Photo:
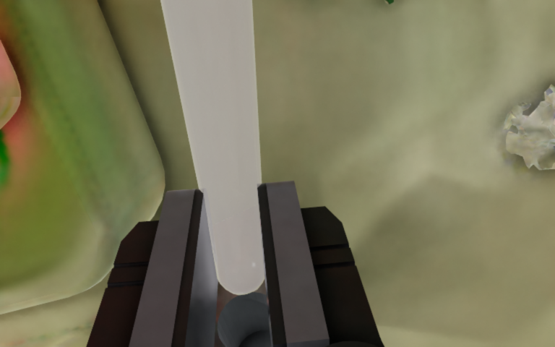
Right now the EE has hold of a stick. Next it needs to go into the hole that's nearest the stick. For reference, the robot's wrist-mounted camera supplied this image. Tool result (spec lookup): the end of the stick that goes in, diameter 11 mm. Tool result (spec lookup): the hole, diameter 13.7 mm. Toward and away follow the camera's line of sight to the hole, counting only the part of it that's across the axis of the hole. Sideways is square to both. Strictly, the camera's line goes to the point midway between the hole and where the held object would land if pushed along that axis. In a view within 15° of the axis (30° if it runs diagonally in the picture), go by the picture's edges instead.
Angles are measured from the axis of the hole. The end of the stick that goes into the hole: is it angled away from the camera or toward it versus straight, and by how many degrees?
Toward the camera, 19°

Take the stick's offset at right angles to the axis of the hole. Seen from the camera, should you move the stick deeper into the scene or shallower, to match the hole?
Shallower

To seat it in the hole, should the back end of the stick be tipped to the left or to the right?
left

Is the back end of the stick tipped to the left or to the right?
right

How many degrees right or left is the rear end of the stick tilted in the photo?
10° right.
